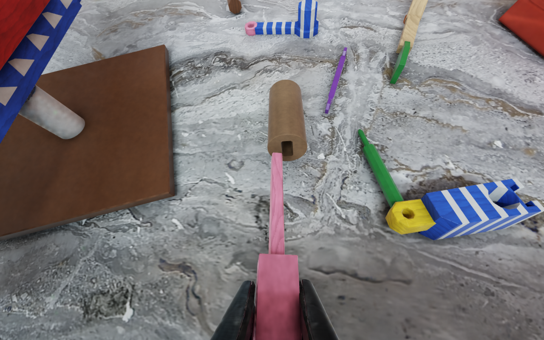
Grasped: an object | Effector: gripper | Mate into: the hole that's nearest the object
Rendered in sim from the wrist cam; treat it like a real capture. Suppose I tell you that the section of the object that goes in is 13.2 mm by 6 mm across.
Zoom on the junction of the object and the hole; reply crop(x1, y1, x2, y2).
crop(220, 130, 360, 270)
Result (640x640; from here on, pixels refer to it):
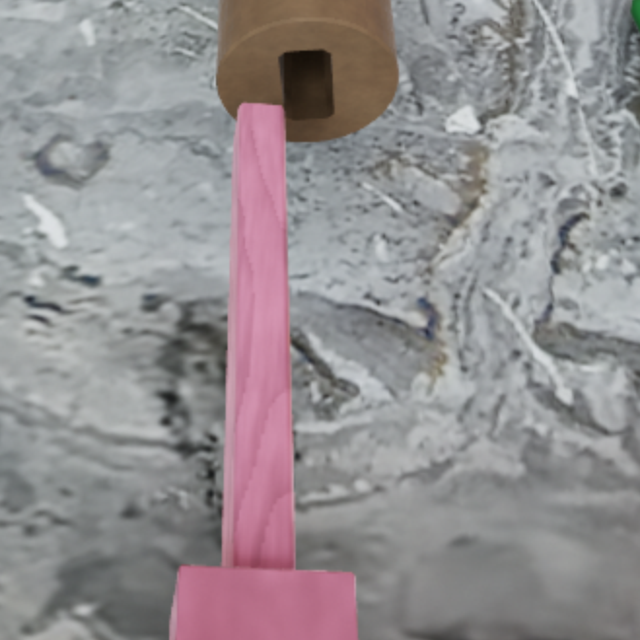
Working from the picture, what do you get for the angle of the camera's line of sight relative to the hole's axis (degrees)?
48
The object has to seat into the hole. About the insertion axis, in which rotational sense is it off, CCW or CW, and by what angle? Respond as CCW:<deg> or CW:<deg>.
CW:12
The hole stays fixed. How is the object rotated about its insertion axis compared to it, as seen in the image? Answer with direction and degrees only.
clockwise 12 degrees
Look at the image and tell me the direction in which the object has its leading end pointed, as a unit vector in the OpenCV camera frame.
[0.02, -0.80, 0.59]
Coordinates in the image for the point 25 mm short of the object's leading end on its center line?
[257, 285]
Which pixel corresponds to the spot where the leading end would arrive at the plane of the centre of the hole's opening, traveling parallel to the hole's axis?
[258, 75]
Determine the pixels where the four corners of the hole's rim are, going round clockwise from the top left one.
[277, 52], [331, 48], [334, 117], [285, 120]
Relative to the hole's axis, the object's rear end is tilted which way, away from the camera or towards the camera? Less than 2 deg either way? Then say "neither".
neither
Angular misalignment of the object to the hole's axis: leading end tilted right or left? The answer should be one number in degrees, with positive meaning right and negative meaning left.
0
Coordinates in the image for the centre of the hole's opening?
[307, 86]
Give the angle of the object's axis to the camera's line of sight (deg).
50
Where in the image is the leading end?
[258, 123]
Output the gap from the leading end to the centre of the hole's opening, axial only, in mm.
8.6
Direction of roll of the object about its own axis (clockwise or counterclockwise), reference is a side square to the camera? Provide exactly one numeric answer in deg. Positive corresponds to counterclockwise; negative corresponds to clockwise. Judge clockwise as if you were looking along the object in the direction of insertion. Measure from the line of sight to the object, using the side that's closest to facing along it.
-6
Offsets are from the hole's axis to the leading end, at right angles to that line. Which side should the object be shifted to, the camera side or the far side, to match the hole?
The far side, 2.4 mm.
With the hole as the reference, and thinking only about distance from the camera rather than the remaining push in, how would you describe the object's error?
Closer to the camera than the target
